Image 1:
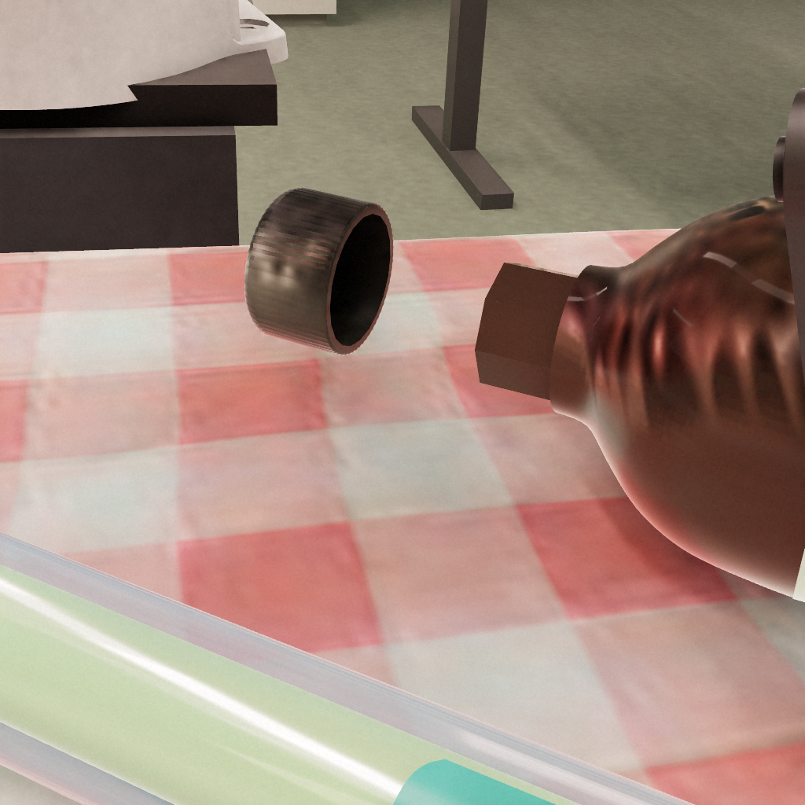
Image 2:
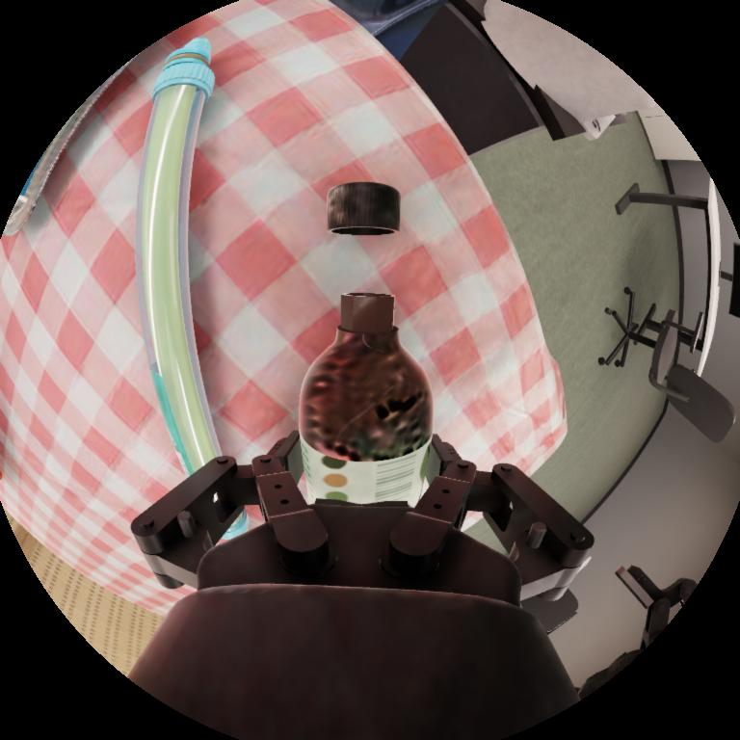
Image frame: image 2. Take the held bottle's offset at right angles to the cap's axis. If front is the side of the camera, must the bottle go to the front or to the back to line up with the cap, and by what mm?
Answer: To the front, 4.4 mm.
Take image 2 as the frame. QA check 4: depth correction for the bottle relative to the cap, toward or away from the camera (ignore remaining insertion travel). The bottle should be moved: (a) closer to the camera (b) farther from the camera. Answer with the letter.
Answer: a
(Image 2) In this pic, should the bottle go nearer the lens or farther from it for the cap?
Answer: Nearer
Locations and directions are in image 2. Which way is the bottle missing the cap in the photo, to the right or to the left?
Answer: It's missing it to the right.
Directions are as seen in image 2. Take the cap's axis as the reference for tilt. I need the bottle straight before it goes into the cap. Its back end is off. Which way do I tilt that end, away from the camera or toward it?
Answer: Away from the camera.
